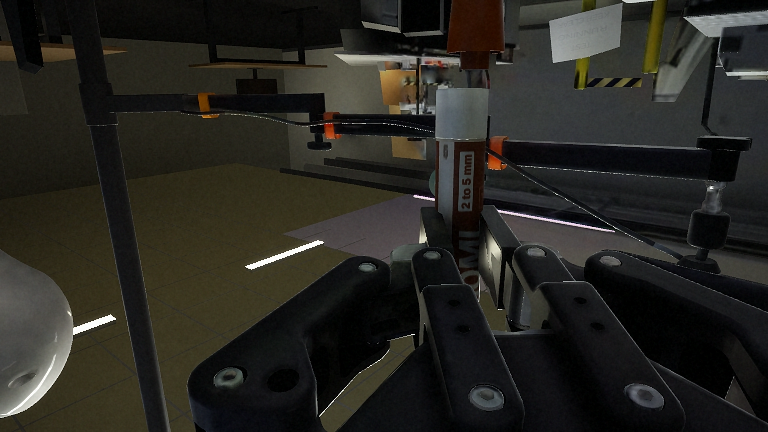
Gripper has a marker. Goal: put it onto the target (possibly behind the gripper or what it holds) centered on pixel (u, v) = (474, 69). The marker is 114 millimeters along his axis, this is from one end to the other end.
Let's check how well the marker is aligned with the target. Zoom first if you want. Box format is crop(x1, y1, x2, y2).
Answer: crop(380, 30, 540, 190)
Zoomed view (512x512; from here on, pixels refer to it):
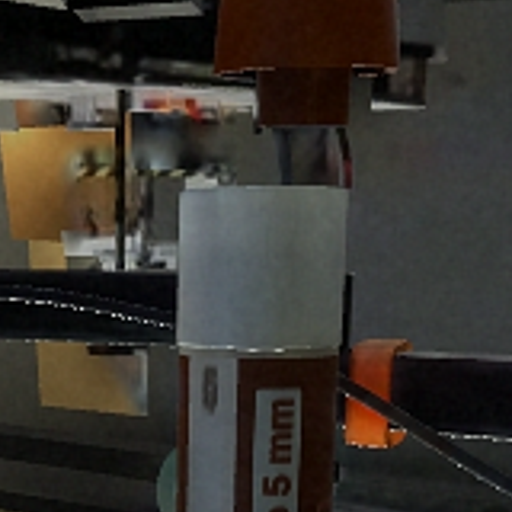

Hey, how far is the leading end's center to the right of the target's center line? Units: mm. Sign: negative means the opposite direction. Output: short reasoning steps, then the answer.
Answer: Leading end at (263, 189), target at (302, 126)
Gap along the axis ≈ 6.2 mm
Pushed straight on, it lands at (264, 129)
Its miss has a component of 37.9 px left
Scale that way ≈ 9.71 px/mm
Offset = 37.9 / 9.71 = 3.9 mm
=> -3.9

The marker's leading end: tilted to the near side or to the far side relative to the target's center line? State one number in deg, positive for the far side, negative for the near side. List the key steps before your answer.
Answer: If it were straight, the marker would be seen about 90° from end-on
It's seen about 88° from end-on
Its rear end leans 90 - 88 = 2° to the near side, so its leading end points to the far side
=> 2

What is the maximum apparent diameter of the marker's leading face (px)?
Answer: 168

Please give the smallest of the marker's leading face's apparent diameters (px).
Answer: 7

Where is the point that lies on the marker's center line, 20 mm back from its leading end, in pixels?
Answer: (257, 376)

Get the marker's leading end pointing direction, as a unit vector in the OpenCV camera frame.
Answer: [-0.01, -0.97, -0.23]

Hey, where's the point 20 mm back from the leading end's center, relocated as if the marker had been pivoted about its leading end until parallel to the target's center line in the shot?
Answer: (257, 375)

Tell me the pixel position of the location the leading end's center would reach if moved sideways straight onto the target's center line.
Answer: (300, 189)
